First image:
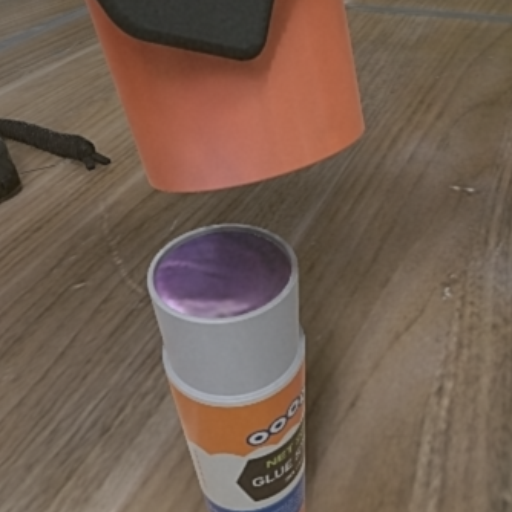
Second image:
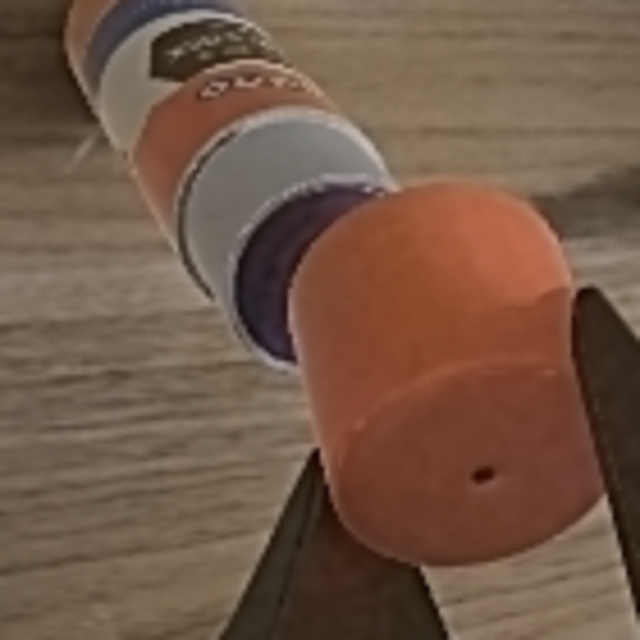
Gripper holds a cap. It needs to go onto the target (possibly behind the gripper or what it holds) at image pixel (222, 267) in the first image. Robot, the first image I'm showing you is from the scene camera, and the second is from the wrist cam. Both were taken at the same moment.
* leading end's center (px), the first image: (255, 150)
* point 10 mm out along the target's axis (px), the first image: (215, 216)
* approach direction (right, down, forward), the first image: [0.03, 0.73, 0.68]
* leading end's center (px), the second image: (426, 293)
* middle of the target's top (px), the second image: (334, 279)
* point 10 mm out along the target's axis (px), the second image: (363, 317)
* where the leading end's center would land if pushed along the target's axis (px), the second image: (350, 206)
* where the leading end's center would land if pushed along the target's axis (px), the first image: (265, 286)
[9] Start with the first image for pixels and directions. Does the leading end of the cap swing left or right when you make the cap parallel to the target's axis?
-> left
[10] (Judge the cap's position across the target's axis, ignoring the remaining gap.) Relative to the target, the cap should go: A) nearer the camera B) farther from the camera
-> B
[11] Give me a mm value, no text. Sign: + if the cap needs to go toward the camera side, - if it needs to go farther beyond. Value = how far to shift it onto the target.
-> -6
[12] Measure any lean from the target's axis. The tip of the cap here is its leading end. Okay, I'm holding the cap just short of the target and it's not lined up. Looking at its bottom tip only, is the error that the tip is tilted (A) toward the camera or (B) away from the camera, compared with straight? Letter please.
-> A
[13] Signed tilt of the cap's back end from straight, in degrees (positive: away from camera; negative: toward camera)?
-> +15°
